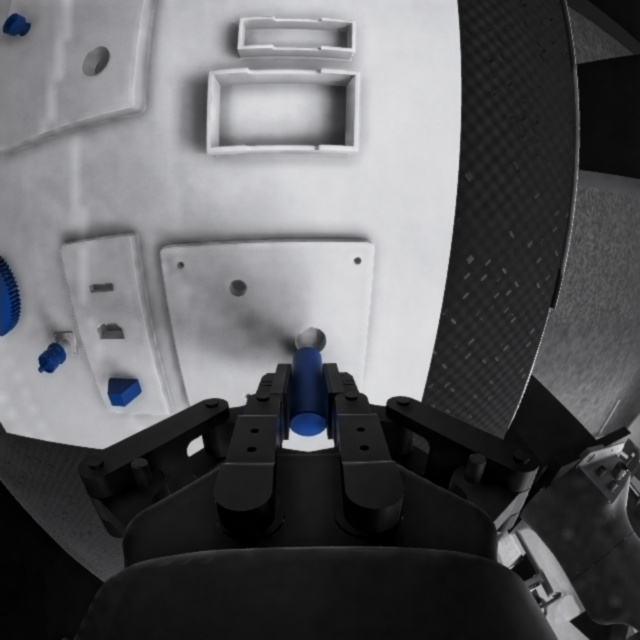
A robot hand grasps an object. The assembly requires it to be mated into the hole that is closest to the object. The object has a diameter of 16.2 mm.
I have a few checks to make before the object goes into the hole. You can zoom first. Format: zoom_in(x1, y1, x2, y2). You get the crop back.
zoom_in(230, 310, 400, 480)
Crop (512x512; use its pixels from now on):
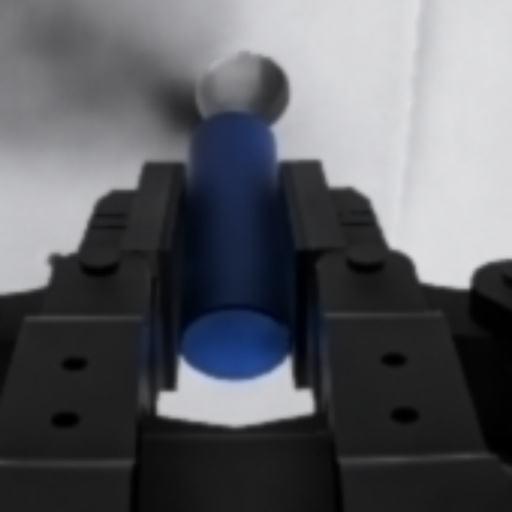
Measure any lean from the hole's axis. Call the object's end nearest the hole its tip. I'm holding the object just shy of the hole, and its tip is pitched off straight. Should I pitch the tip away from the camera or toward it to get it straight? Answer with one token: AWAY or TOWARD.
AWAY
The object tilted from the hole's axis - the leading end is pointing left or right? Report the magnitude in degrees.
Right, 4.8°
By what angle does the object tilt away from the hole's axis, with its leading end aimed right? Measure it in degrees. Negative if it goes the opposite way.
4.8
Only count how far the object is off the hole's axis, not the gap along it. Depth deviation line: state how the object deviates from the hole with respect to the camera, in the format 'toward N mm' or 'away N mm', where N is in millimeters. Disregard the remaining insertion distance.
away 7 mm
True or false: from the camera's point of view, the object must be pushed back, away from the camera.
False
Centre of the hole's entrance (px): [243, 95]
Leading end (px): [232, 146]
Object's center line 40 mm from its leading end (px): [234, 302]
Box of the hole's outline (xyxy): [195, 53, 289, 135]
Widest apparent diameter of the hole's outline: 94 px
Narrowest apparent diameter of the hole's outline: 81 px
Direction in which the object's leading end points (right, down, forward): [-0.04, -0.48, 0.88]
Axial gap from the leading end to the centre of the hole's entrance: 6 mm
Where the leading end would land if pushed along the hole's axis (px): [229, 129]
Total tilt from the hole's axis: 5.6°
